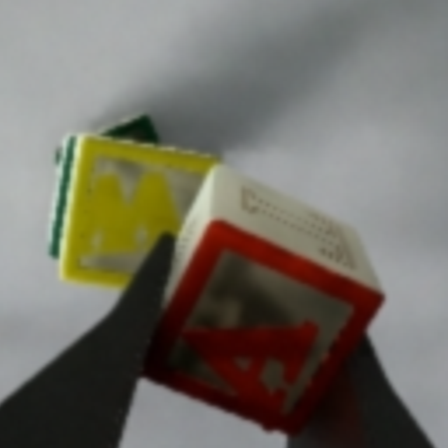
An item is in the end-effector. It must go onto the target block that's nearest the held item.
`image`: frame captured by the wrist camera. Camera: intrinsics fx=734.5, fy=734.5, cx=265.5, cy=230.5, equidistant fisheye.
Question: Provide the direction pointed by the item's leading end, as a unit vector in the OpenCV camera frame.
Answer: [-0.05, -0.36, 0.93]

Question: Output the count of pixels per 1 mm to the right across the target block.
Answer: 4.9

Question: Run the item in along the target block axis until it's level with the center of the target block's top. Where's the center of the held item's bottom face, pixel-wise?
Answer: (235, 249)

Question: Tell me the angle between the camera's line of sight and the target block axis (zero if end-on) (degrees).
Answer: 10

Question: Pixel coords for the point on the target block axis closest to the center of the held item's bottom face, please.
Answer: (150, 229)

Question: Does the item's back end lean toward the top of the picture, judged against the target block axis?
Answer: No

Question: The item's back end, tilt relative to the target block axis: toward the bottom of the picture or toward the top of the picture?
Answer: Down

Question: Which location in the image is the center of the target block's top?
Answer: (142, 219)

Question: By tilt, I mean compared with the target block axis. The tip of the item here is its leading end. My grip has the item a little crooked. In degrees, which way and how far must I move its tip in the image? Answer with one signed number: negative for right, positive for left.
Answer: 13°

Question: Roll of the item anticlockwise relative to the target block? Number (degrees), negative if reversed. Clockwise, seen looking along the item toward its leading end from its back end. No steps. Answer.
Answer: -14

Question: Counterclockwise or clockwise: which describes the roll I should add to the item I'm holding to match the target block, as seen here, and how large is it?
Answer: Counterclockwise, 14°.

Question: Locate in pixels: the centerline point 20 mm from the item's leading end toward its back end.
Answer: (256, 308)

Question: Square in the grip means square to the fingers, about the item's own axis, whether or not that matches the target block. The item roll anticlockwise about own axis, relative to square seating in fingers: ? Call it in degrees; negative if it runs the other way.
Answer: -9

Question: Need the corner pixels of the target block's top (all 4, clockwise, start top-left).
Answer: (81, 134), (225, 158), (201, 299), (59, 281)

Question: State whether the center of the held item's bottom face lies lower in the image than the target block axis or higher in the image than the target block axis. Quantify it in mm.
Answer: 7.0 mm lower

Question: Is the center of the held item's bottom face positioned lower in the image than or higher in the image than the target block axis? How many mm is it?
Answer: 7.0 mm lower

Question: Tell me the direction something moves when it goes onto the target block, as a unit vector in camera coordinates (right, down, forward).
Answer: [-0.28, -0.14, 0.95]

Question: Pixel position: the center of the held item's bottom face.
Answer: (252, 261)
